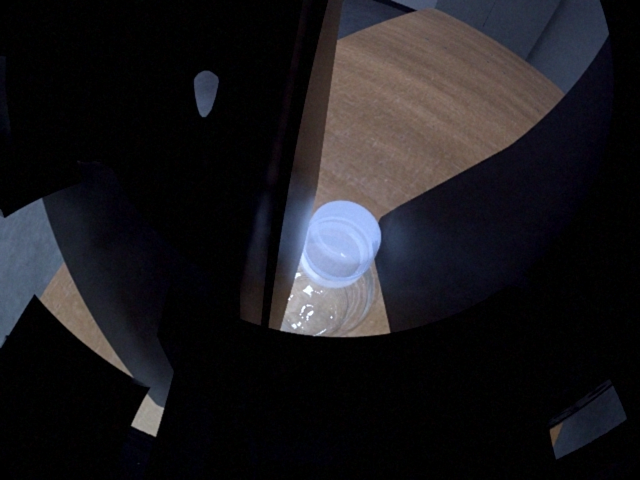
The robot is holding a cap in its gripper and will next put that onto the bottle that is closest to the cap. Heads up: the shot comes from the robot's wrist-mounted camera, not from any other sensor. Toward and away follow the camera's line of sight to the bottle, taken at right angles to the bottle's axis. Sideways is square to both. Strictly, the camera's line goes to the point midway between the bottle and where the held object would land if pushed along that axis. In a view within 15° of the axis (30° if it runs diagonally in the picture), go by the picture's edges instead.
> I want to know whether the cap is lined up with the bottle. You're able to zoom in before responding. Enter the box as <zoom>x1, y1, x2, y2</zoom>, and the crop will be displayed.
<zoom>290, 210, 420, 340</zoom>
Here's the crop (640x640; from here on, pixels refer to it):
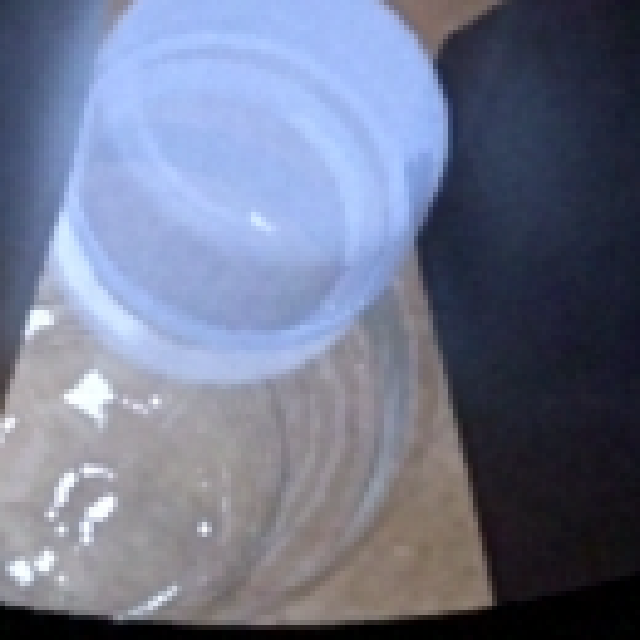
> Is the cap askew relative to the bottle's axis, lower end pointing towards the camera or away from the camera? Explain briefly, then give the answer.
Lower end at (238, 182)
10 mm back along its center line: (269, 120)
If it were straight, that would be at (261, 130)
The difference has a component of 12.7 px away from the camera
At about 12.46 px/mm, that's 12.7 / 12.46 = 1.0 mm
Its tail end leans asin(1.0 / 10) = 6° that way, so its lower end points towards the camera
Answer: Towards
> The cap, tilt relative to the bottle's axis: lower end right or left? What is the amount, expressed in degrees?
1 degree left
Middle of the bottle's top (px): (216, 211)
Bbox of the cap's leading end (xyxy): [60, 32, 406, 351]
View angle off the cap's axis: 30 degrees
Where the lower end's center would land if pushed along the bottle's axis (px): (222, 217)
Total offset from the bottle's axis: 0.7 mm
